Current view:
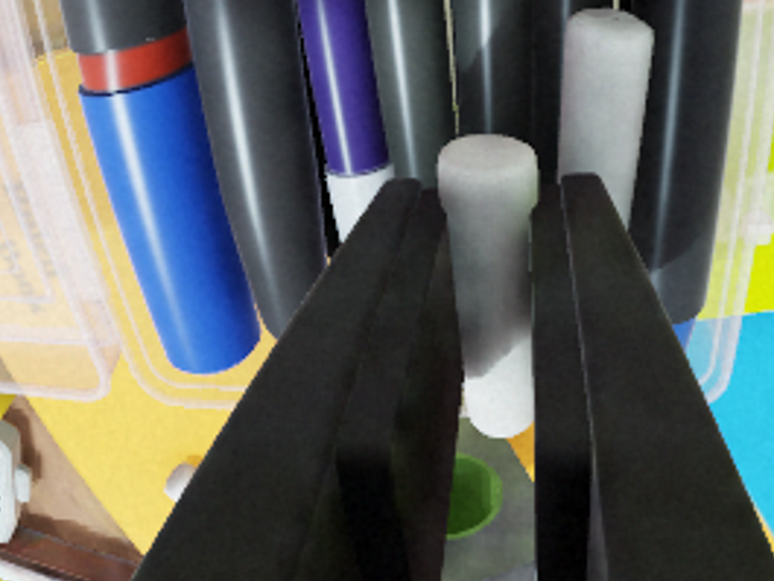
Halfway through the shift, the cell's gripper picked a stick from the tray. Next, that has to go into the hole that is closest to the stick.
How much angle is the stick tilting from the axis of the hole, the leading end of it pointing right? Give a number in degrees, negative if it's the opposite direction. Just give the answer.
+1
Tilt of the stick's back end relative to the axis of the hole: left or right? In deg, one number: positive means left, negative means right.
+1
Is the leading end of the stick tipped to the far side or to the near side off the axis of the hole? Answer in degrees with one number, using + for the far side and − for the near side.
+5
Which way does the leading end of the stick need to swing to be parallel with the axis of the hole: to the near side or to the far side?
near side
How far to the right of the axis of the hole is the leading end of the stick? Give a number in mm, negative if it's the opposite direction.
+8.0
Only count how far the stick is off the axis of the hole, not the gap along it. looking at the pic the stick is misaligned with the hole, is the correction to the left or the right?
to the left
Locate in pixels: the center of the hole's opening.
(446,494)
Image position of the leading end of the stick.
(503,414)
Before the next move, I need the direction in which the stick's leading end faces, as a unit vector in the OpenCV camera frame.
[0.03, 0.78, 0.63]
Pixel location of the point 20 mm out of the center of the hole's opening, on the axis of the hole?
(433,386)
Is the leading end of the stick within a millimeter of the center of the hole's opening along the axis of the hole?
no
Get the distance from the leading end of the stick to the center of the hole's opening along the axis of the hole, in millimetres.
15.1
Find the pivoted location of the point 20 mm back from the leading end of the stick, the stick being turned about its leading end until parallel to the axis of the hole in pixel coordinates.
(497,278)
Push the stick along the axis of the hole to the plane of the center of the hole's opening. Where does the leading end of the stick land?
(506,492)
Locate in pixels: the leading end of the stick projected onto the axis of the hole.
(436,416)
